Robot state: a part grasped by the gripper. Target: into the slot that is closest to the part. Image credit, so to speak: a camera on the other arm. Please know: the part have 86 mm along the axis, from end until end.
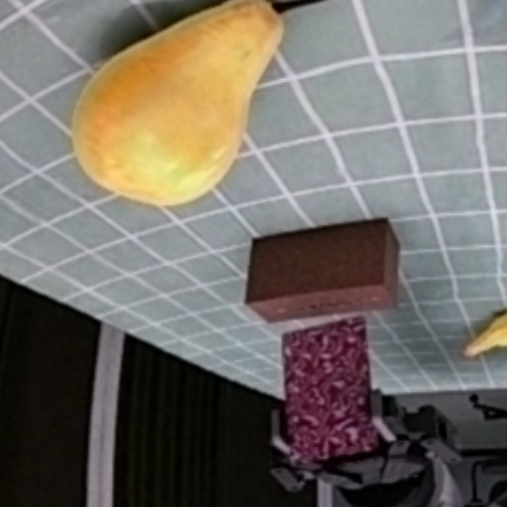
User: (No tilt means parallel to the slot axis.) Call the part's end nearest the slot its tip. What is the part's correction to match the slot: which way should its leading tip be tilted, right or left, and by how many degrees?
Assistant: Right, 6.5 degrees
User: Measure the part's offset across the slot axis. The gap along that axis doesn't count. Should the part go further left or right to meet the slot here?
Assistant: right
